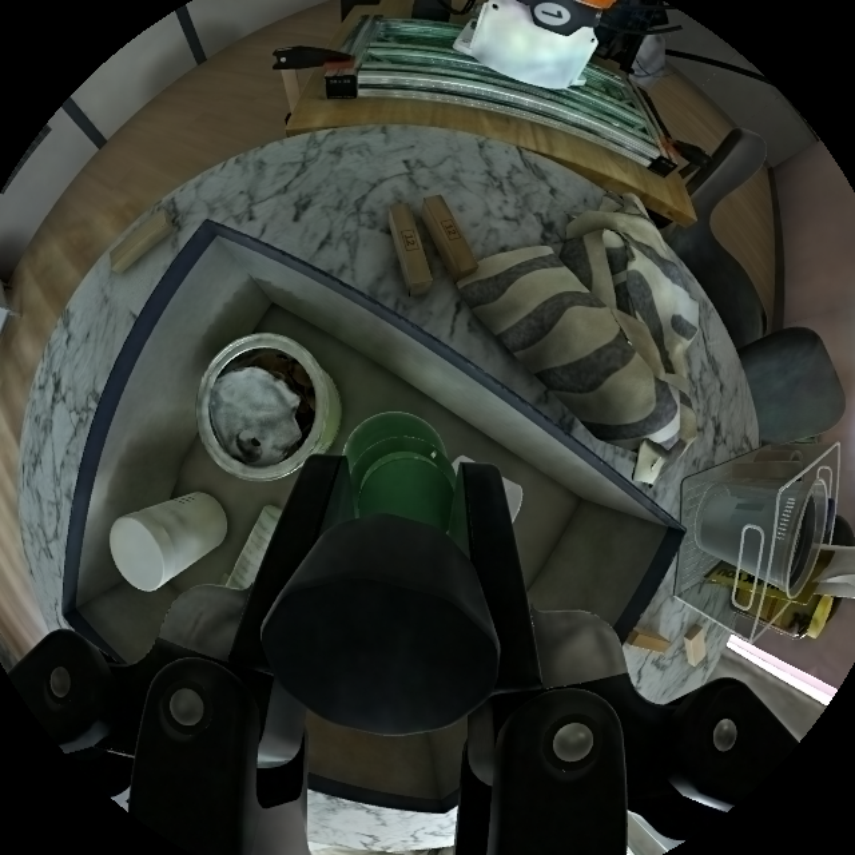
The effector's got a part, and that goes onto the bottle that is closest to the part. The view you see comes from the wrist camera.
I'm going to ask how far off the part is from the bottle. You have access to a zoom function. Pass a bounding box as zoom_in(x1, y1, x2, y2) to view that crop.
zoom_in(190, 350, 570, 730)
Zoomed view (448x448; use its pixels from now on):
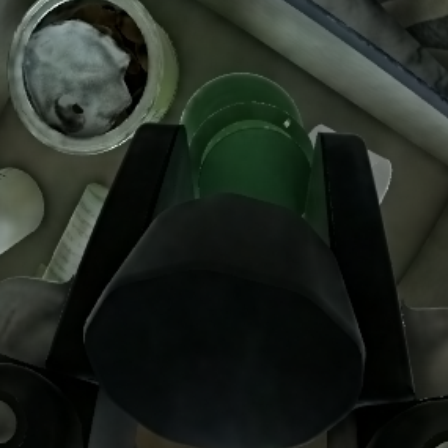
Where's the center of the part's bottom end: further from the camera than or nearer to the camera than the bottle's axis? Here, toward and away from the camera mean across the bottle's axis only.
Further
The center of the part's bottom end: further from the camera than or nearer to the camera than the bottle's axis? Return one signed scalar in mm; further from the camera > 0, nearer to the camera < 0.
5
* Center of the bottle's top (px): [256, 185]
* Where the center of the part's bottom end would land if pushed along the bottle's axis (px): [232, 214]
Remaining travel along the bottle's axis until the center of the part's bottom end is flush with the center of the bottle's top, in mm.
Can't tell exactly from nearly end-on: roughly 25 to 36 mm. A look from the side would settle it.
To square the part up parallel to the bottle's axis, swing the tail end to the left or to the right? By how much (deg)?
8° right
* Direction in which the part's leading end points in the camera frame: [0.00, -0.10, 1.00]
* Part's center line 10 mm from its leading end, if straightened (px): [237, 339]
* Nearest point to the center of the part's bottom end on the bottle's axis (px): [274, 242]
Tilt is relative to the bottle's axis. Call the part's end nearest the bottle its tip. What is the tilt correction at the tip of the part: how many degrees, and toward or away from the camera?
5° away from the camera
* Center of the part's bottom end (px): [235, 287]
